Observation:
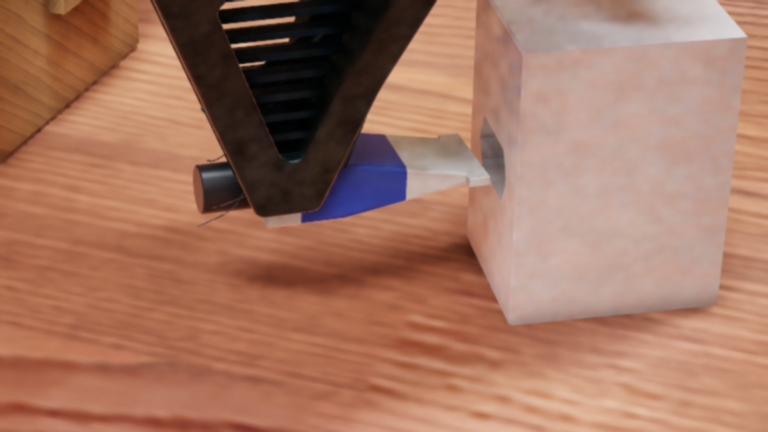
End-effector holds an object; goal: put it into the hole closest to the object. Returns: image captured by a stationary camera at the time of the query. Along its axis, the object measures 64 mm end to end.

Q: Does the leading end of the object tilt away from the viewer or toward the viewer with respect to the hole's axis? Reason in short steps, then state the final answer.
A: Leading end at [474, 158]
50 mm back along its center line: [260, 182]
If it were straight, that would be at [256, 176]
The difference has a component of 2.7 px toward the viewer
At about 0.55 px/mm, that's 2.7 / 0.55 = 4.9 mm
Its tail end leans asin(4.9 / 50) = 6° that way, so its leading end points away from the viewer
So: away
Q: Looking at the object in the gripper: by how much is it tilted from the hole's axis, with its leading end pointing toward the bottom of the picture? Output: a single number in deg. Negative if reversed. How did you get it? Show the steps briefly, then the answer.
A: Leading end at [474, 158]
50 mm back along its center line: [260, 182]
If it were straight, that would be at [256, 176]
The difference has a component of 6.5 px toward the bottom of the picture
At about 4.51 px/mm, that's 6.5 / 4.51 = 1.4 mm
Its tail end leans asin(1.4 / 50) = 2° that way, so its leading end points toward the top of the picture
So: -2
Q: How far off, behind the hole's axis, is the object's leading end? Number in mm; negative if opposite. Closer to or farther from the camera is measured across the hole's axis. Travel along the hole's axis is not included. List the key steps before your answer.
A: Leading end at [474, 158], hole at [492, 157]
Gap along the axis ≈ 4.3 mm
Pushed straight in, it lands at [492, 157]
Its miss has a component of 0.4 px away from the viewer
Scale that way ≈ 1.04 px/mm
Offset = 0.4 / 1.04 = 0.4 mm
So: 0.4
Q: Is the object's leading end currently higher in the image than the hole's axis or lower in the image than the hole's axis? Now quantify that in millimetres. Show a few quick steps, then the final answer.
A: Leading end at [474, 158], hole at [492, 157]
Gap along the axis ≈ 4.3 mm
Pushed straight in, it lands at [492, 157]
Its miss has a component of 0.7 px toward the top of the picture
Scale that way ≈ 4.39 px/mm
Offset = 0.7 / 4.39 = 0.2 mm
So: higher, 0.2 mm
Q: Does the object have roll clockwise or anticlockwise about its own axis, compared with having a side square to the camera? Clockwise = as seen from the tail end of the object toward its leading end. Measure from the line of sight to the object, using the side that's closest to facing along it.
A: clockwise
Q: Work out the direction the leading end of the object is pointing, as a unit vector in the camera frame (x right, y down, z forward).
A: [0.95, -0.11, 0.28]
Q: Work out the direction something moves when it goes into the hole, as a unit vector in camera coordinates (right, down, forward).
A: [0.98, -0.09, 0.18]
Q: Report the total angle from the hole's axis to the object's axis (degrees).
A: 6°
